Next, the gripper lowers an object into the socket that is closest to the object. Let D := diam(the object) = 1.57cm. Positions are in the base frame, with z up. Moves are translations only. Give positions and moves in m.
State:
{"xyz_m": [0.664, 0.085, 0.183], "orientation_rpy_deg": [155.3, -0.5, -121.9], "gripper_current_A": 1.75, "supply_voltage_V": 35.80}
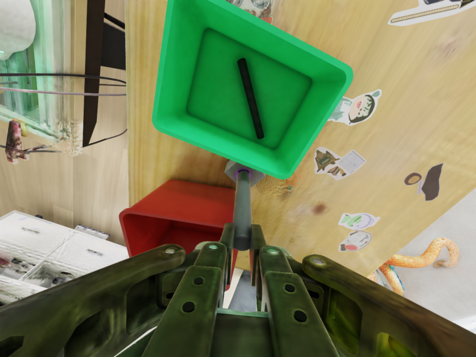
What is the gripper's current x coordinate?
0.664
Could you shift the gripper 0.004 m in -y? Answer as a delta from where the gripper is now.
[0.000, -0.004, 0.000]
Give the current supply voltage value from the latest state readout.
35.80 V
